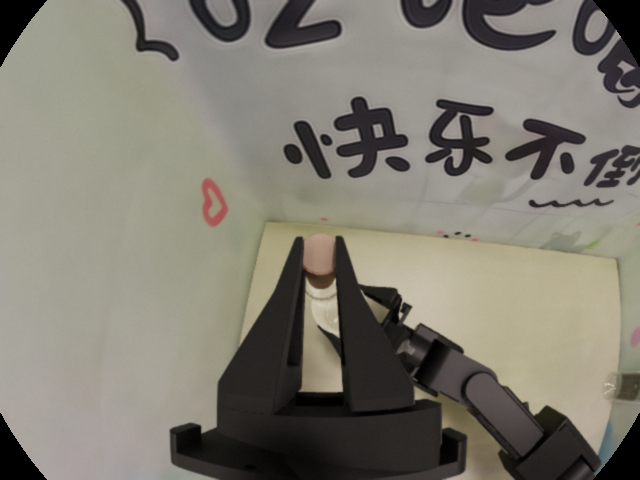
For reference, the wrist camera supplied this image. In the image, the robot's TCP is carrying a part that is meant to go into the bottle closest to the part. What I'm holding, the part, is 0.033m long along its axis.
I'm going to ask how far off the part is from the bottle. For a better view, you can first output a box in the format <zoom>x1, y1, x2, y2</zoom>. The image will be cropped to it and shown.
<zoom>280, 210, 380, 310</zoom>
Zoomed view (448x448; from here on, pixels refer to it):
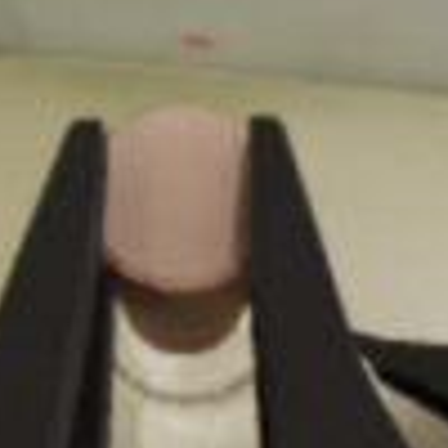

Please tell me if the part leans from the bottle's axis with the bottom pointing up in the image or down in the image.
down

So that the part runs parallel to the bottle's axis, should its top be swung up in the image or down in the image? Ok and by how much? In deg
down, 9 degrees

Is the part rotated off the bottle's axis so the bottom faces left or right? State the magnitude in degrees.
left, 8 degrees

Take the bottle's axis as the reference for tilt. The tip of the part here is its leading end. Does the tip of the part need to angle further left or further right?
Further right
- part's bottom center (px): (183, 298)
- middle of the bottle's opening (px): (188, 304)
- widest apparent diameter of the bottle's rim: 159 px
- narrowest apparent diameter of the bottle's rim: 152 px
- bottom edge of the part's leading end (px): (184, 357)
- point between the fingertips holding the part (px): (178, 142)
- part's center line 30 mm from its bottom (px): (183, 203)
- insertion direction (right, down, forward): [0.14, 0.35, 0.93]
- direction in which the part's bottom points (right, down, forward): [0.01, 0.49, 0.87]

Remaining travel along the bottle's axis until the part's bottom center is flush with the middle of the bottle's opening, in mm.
Unclear from nearly end-on: roughly 0 to 8 mm. A side view would settle it.
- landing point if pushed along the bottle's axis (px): (186, 302)
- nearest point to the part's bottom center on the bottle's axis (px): (185, 300)
